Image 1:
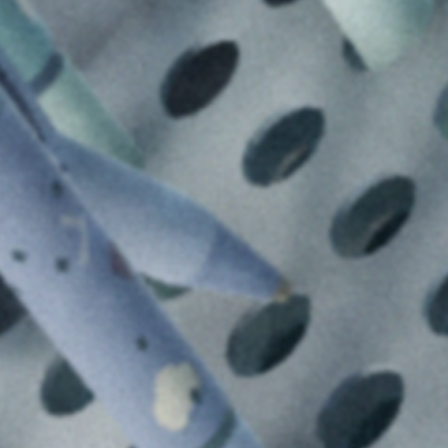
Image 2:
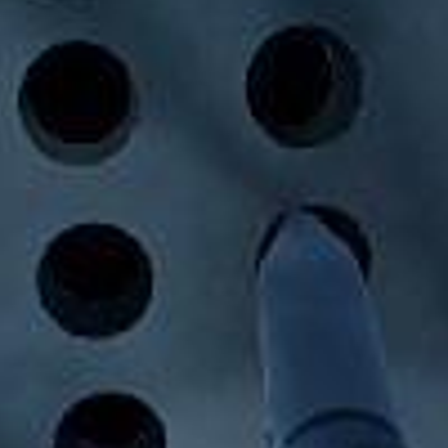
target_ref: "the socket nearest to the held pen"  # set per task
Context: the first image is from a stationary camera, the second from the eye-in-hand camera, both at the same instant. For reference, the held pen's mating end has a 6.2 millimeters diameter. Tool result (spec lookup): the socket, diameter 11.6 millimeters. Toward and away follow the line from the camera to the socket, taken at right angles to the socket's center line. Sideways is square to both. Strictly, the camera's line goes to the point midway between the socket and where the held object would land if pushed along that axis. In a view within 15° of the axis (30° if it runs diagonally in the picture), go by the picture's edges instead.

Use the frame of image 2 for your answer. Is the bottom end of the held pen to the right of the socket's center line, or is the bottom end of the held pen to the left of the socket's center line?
Left

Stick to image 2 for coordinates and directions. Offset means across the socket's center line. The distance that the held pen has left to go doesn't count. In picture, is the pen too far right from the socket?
No

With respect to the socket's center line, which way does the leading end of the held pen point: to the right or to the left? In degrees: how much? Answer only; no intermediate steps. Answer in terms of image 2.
Right, 1°

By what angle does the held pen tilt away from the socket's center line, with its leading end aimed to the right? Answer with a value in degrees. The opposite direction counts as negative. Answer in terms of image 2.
1

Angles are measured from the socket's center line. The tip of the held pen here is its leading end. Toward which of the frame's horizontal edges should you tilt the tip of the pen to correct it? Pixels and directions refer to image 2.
Toward the bottom edge

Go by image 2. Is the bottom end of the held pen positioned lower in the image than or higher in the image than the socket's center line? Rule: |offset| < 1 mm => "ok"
Higher

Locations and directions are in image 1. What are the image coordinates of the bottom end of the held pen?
(286, 291)

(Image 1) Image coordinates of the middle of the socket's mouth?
(268, 332)

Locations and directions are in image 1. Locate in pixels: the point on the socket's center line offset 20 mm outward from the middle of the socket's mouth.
(153, 229)

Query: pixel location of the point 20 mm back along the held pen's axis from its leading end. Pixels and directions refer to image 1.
(141, 223)

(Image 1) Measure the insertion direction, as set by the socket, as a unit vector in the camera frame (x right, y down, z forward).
[0.62, 0.57, 0.55]

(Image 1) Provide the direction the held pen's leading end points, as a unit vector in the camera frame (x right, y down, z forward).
[0.78, 0.37, 0.51]

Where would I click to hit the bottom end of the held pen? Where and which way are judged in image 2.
(298, 219)

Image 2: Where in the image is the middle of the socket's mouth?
(314, 263)

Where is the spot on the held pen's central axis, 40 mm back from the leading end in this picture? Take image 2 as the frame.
(332, 407)

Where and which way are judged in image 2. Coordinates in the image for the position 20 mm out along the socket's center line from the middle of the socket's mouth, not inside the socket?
(336, 297)

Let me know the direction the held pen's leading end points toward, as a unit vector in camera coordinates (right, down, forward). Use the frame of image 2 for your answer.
[-0.04, -0.56, 0.83]

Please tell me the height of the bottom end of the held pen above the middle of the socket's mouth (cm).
0.08 cm

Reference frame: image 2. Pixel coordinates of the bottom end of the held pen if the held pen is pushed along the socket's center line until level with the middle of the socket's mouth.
(297, 218)

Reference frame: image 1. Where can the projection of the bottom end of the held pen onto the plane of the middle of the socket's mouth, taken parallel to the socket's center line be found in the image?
(291, 296)
